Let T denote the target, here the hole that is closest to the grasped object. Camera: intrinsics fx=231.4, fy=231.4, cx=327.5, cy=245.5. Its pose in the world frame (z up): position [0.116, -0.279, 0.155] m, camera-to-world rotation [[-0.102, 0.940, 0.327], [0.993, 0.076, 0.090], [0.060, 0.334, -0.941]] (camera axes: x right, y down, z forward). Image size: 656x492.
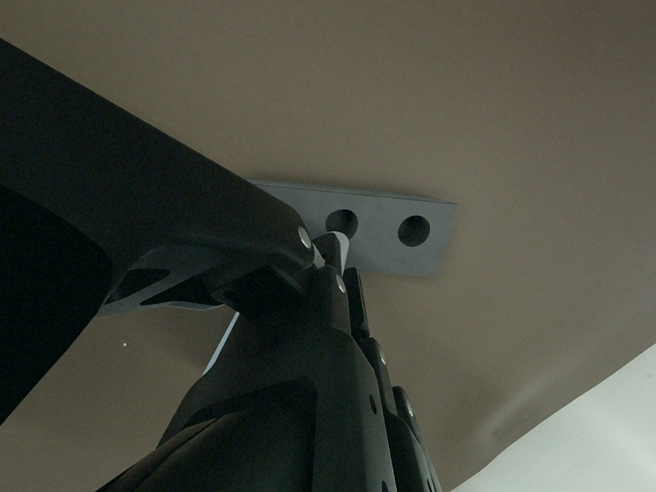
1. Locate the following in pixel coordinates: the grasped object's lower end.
(334, 244)

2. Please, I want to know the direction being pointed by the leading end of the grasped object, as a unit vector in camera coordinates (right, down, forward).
[0.16, -0.48, 0.86]

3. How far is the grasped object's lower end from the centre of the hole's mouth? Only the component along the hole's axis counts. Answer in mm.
3 mm

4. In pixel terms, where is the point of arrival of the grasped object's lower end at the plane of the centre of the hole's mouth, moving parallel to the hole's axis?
(333, 242)

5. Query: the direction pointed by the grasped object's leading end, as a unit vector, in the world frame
[-0.18, 0.20, -0.96]

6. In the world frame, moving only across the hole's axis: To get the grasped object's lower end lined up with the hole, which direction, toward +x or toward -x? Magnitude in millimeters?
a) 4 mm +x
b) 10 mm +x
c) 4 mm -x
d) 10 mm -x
d

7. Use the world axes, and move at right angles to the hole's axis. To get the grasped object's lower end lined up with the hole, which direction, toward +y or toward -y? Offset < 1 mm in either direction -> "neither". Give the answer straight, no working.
+y

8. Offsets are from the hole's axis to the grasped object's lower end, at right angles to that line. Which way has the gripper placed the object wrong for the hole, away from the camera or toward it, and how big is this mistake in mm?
Away from the camera, 8 mm.

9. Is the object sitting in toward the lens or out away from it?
out

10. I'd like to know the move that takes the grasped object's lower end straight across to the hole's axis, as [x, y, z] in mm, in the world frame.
[-9.8, 3.3, 0.0]

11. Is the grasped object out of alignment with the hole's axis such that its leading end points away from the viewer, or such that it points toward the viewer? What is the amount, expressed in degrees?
Unclear from this view: probably between 26° toward and 3° away. I'd look again from closer, or from another side.

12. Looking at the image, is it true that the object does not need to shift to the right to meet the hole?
No

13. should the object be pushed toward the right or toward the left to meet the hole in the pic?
toward the right

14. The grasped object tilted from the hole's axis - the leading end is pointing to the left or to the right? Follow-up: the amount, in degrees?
Can't tell exactly from this view: somewhere between 8° right and 37° right. I'd look again from closer, or from another side.

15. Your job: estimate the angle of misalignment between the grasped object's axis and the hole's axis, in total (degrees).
16
